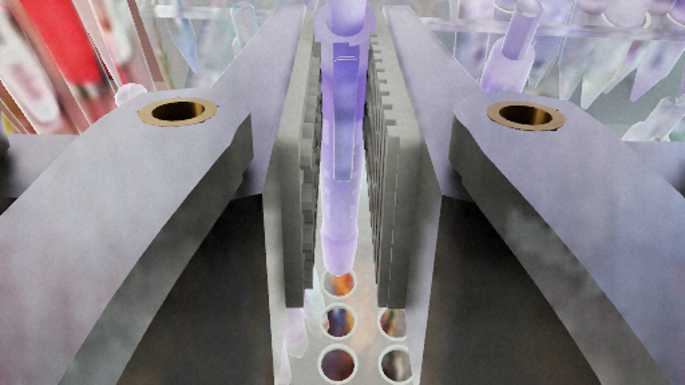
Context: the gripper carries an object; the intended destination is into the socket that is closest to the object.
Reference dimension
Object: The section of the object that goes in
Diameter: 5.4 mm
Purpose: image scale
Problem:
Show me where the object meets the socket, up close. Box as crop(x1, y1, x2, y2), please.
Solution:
crop(260, 190, 400, 330)
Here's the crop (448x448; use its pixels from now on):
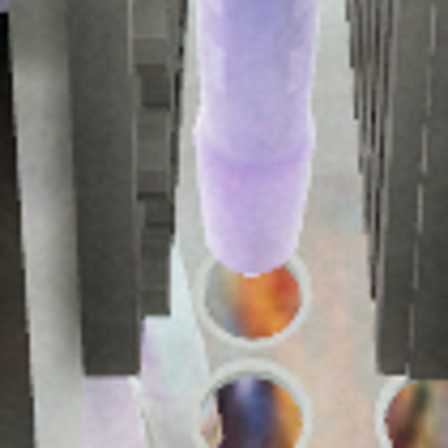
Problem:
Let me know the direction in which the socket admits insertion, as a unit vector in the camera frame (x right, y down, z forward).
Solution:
[-0.01, 0.51, 0.86]
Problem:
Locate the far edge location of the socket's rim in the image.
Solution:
x=253, y=245
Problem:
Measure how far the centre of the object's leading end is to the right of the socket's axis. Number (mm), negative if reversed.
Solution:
-0.2
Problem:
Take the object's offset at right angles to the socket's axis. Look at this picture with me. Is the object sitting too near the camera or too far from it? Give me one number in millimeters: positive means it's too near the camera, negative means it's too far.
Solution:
-2.1 mm
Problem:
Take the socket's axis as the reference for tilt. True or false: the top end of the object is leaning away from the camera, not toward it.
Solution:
False
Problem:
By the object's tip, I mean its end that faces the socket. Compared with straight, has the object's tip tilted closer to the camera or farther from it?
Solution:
Farther from the camera.
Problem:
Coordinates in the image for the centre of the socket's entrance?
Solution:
x=252, y=291
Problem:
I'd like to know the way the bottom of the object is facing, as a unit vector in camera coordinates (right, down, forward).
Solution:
[-0.02, 0.43, 0.90]
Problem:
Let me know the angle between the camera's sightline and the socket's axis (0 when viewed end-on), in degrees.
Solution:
22°
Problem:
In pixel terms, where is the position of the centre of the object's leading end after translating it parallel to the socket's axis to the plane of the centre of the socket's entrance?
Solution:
x=251, y=274
